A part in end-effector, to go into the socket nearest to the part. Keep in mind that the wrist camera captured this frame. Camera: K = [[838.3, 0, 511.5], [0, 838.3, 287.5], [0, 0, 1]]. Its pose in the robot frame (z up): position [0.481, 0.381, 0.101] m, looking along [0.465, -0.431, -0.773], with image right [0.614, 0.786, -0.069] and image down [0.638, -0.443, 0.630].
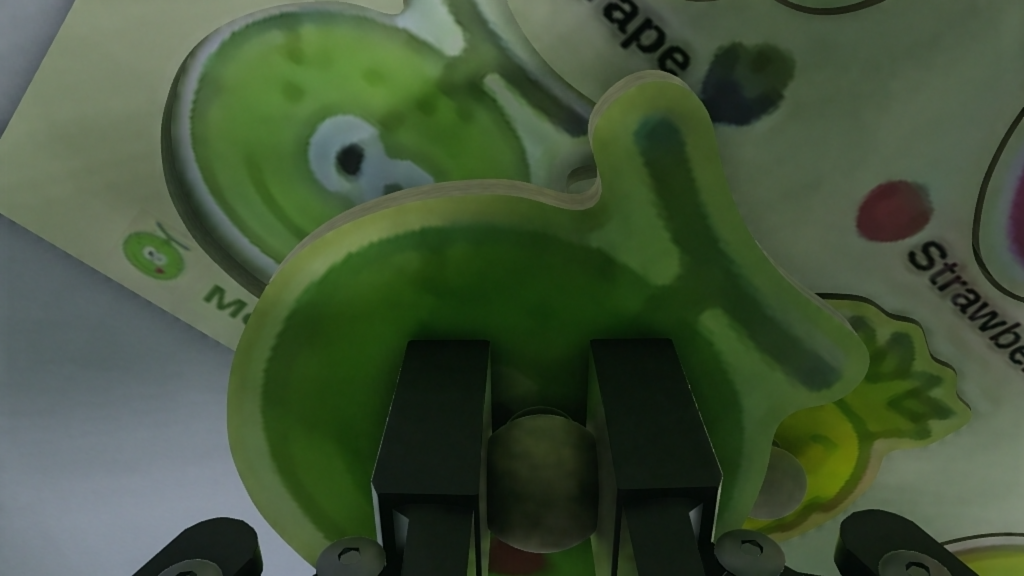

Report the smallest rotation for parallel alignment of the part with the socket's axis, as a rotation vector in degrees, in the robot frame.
[11, 7, 0]

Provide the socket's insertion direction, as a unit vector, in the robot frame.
[0.00, 0.00, -1.00]

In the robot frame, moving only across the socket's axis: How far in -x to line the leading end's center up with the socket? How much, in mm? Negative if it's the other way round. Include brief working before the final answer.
Move right ≈ -21.4 mm, along [0.76, 0.65, 0.00]
Move away from the camera ≈ 2.2 mm, along [0.65, -0.76, 0.00]
x: -21.4 × 0.76 + 2.2 × 0.65 = -14.8 mm
Answer: 14.8

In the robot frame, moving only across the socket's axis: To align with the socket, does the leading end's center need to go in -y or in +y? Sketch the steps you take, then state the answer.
Move right ≈ -21.4 mm, along [0.76, 0.65, 0.00]
Move away from the camera ≈ 2.2 mm, along [0.65, -0.76, 0.00]
y: -21.4 × 0.65 + 2.2 × -0.76 = -15.6 mm
Answer: -y

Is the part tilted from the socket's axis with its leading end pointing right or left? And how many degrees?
left, 2°

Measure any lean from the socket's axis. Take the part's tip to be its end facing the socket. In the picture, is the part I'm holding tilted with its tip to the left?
Yes

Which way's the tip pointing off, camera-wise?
Away from the camera.

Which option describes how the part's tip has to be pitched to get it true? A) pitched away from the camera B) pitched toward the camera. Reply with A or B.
B

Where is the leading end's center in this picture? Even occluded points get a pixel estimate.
x=541, y=383

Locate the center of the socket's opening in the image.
x=389, y=169

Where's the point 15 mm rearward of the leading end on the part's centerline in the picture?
x=547, y=483

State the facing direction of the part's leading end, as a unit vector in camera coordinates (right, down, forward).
[0.00, -0.45, 0.89]

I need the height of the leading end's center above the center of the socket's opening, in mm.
35.4 mm

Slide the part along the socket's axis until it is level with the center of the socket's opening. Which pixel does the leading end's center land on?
x=552, y=189

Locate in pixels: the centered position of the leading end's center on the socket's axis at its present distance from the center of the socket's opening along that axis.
x=324, y=357

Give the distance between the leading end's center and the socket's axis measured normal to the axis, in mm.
21.5 mm
